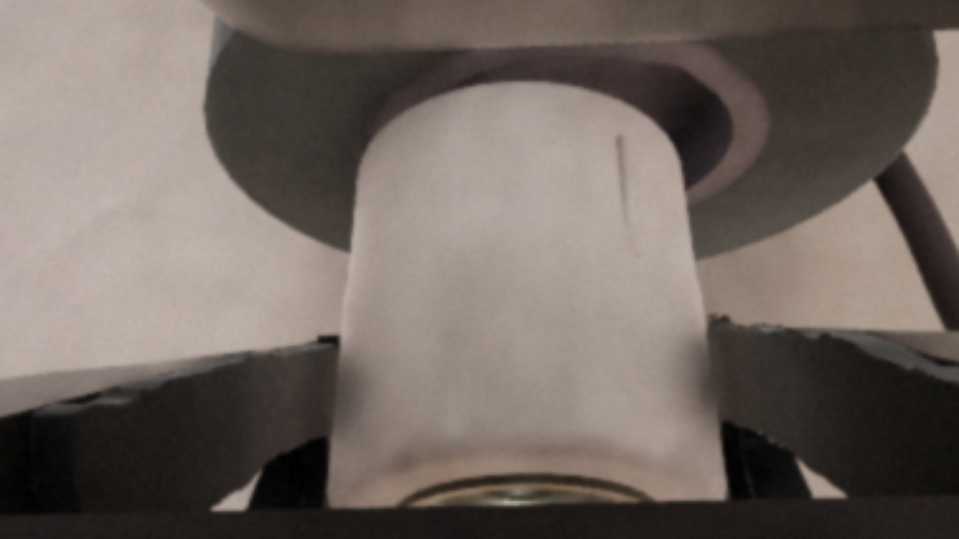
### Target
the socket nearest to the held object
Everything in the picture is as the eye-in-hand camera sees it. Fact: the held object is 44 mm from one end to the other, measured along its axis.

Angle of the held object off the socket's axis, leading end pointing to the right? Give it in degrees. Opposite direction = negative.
1
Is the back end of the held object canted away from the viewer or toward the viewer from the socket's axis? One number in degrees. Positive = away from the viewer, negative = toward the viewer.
-7
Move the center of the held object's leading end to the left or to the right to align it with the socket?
right
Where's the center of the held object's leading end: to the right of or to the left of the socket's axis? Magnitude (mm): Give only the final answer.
6.2 mm left
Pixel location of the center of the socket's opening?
(564, 151)
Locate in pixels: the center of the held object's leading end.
(518, 181)
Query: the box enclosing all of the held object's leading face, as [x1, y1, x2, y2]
[358, 76, 680, 262]
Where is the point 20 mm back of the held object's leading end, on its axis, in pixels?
(521, 319)
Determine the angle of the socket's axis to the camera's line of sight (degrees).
61
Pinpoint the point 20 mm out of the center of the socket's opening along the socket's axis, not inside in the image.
(574, 293)
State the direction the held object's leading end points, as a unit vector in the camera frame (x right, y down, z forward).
[0.00, -0.83, 0.55]
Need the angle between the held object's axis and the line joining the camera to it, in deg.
55
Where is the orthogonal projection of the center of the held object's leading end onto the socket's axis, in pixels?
(566, 179)
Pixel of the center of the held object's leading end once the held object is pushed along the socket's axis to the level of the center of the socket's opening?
(517, 153)
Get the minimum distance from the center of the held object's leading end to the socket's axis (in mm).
6.2
